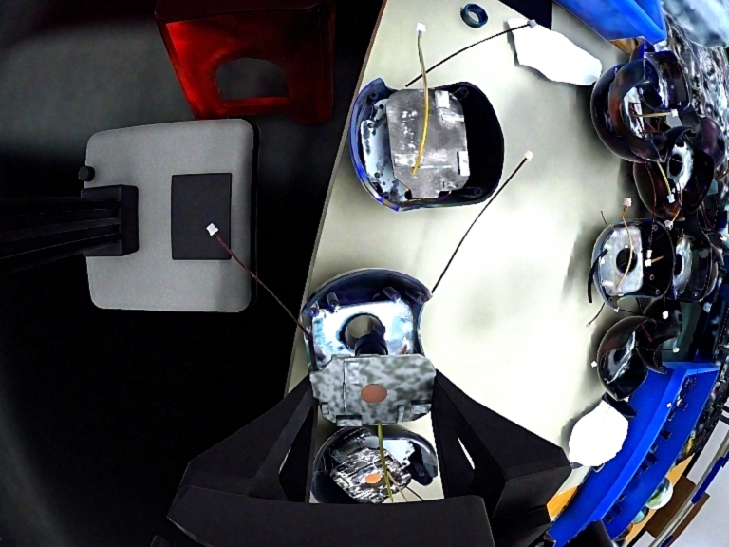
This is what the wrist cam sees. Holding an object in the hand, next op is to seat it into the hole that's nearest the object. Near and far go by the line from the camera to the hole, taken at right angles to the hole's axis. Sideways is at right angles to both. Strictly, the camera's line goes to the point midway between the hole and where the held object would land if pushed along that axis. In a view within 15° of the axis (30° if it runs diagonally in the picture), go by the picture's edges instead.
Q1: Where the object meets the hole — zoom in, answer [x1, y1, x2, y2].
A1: [300, 280, 440, 420]
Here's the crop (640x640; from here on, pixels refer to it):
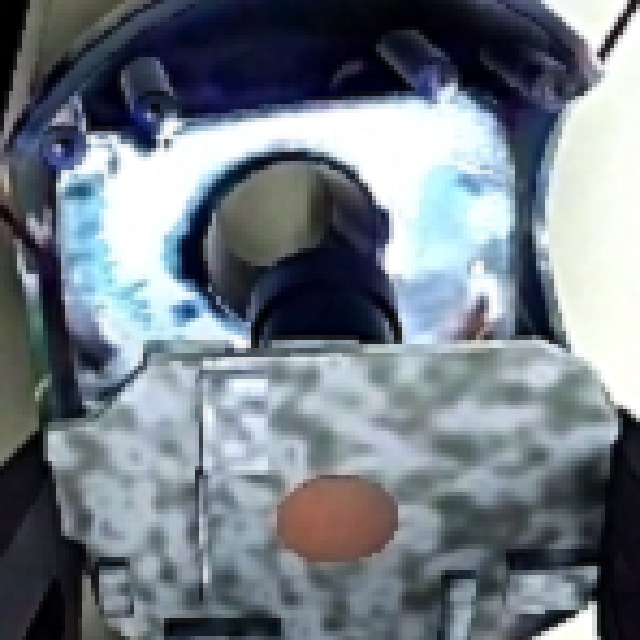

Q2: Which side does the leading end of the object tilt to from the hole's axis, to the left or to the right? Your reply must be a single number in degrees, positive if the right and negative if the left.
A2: 14

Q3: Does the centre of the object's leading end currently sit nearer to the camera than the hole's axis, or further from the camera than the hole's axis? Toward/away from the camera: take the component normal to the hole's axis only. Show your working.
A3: Leading end at [324, 306], hole at [295, 250]
Gap along the axis ≈ 28.3 mm
Pushed straight in, it lands at [275, 214]
Its miss has a component of 40.6 px nearer to the camera
Scale that way ≈ 7.19 px/mm
Offset = 40.6 / 7.19 = 5.6 mm
Final answer: Nearer

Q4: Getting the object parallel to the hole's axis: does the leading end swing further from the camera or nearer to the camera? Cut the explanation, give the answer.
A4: Further
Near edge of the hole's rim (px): [254, 172]
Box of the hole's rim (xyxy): [203, 161, 385, 333]
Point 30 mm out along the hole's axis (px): [350, 352]
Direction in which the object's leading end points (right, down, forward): [-0.02, -0.39, 0.92]
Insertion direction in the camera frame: [-0.20, -0.20, 0.96]
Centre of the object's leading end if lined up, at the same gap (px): [346, 345]
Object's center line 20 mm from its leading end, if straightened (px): [369, 390]
